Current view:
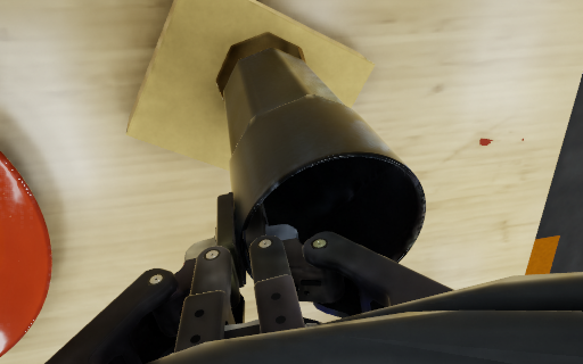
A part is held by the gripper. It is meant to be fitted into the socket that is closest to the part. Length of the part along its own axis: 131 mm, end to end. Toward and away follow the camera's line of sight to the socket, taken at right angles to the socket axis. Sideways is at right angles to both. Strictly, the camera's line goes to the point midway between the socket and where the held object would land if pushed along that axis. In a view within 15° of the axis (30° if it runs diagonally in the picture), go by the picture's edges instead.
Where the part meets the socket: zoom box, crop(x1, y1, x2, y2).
crop(130, 0, 420, 290)
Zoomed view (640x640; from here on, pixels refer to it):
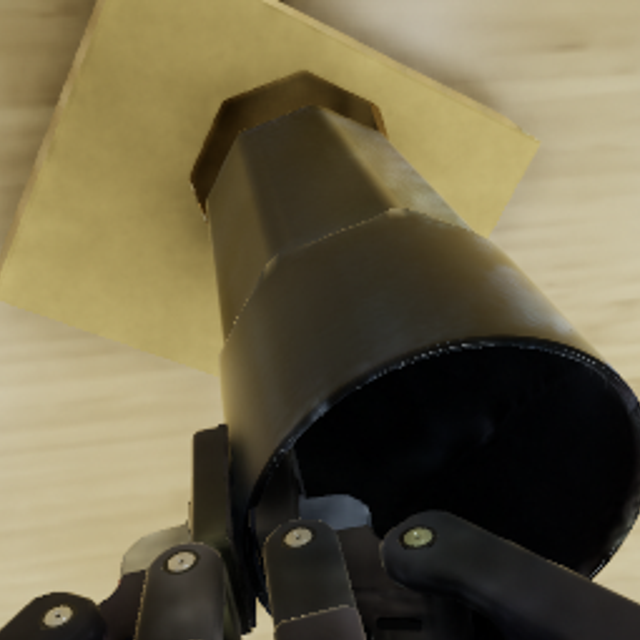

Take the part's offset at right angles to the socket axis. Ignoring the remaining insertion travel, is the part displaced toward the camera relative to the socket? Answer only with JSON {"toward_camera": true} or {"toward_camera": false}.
{"toward_camera": false}

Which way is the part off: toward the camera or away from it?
Away from the camera, 3.9 mm.

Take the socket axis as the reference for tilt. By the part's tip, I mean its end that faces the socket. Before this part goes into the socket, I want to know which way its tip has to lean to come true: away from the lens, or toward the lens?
Away from the lens

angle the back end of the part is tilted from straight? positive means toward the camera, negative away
-7.8°
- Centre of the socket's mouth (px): (297, 180)
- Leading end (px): (304, 198)
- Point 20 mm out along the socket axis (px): (311, 203)
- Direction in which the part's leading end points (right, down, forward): [-0.24, -0.58, 0.78]
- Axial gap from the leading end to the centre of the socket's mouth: 4.3 mm
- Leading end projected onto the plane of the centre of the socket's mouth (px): (302, 194)
